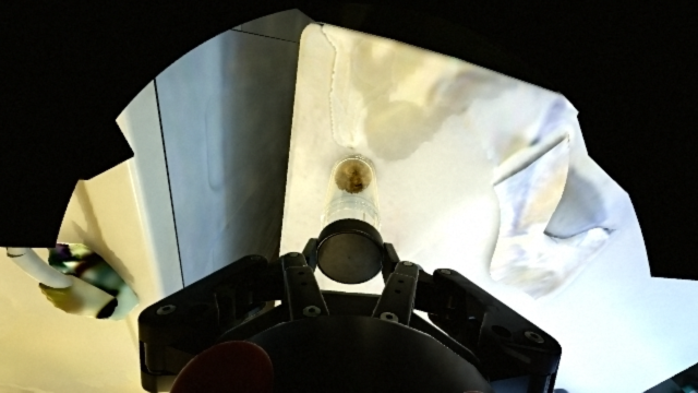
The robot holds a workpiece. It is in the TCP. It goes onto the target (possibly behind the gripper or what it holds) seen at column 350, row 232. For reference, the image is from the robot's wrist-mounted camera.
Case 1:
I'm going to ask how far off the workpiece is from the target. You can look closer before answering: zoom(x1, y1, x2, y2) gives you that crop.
zoom(310, 170, 420, 280)
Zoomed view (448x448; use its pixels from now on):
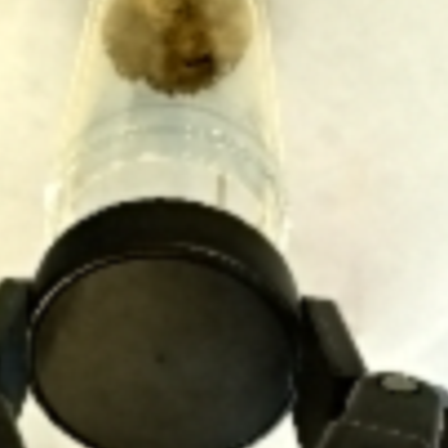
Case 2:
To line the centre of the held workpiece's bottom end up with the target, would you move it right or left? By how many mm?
left, 0.9 mm
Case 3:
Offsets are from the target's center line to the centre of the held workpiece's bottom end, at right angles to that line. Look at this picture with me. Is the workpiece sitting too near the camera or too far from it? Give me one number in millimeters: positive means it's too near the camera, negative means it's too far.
-11.4 mm
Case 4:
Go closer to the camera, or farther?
Closer.
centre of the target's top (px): [164, 254]
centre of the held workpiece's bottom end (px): [165, 312]
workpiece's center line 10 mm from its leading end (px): [162, 348]
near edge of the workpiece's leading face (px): [174, 196]
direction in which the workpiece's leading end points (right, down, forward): [0.04, -0.45, 0.89]
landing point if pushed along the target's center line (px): [165, 303]
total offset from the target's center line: 11.4 mm
